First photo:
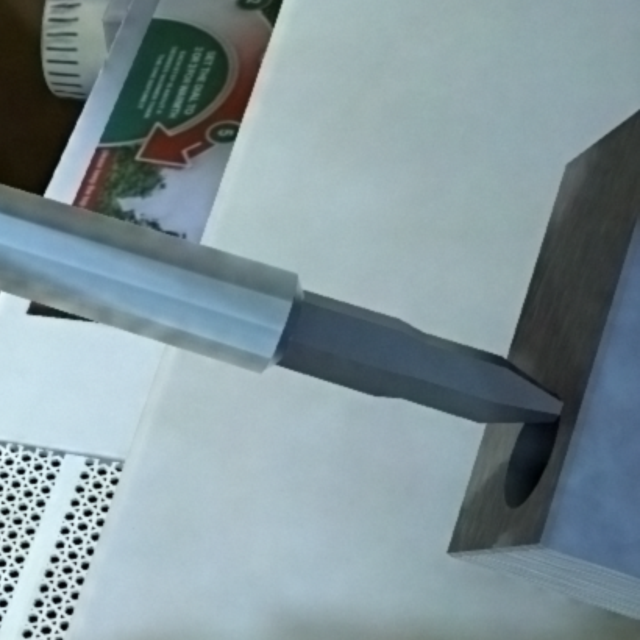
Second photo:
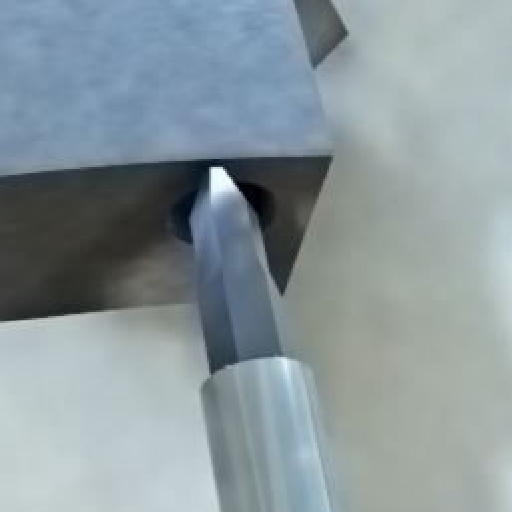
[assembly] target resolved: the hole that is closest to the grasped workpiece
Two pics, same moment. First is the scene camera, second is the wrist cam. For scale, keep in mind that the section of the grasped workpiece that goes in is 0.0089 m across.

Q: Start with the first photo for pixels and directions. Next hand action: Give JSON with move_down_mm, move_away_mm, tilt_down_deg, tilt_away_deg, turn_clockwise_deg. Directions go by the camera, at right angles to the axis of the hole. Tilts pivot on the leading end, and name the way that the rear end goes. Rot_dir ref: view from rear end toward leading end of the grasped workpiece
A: {"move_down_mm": 3.7, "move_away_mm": 7.6, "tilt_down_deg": 0, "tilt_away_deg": 0, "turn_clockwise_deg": 0}
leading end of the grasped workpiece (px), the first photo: x=557, y=410
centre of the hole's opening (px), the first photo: x=531, y=450
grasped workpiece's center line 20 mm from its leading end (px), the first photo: x=298, y=329
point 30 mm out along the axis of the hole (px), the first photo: x=173, y=338
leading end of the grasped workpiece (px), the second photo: x=215, y=173
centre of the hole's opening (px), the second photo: x=223, y=215
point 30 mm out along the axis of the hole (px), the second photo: x=280, y=503
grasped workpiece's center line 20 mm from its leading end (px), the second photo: x=252, y=367
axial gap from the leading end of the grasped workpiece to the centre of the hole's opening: 1.4 mm
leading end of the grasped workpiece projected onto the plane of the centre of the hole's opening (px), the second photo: x=213, y=161
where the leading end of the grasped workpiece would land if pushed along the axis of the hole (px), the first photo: x=575, y=416
